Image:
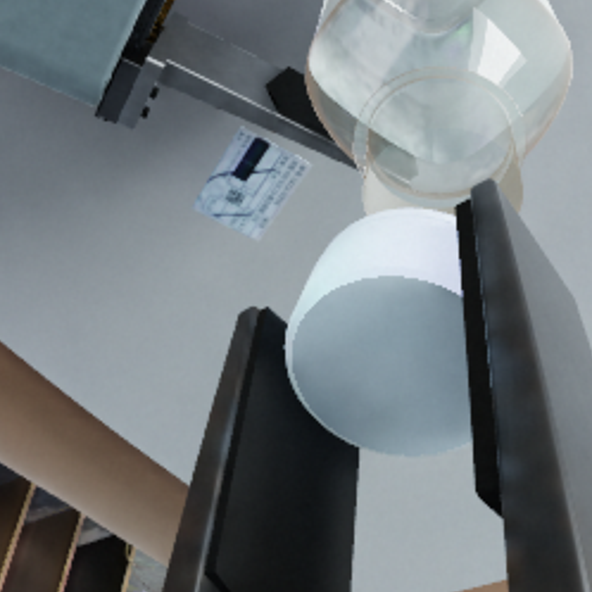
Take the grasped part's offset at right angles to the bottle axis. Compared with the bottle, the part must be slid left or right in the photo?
Right
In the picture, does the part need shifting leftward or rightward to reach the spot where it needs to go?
It needs shifting rightward.
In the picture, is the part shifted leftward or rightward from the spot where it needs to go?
It's shifted leftward.
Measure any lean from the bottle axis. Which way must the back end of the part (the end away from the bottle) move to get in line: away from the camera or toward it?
Away from the camera
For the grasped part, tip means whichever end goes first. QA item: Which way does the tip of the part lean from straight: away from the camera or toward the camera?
The tip leans 13° away from the camera.
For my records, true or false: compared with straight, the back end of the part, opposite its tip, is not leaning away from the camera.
True
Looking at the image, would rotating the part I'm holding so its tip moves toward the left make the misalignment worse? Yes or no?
No
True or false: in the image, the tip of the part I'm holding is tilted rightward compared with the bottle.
True
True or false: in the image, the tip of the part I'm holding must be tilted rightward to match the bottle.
False
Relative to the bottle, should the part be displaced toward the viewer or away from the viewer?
Toward the viewer
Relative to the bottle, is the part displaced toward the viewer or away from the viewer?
Away from the viewer
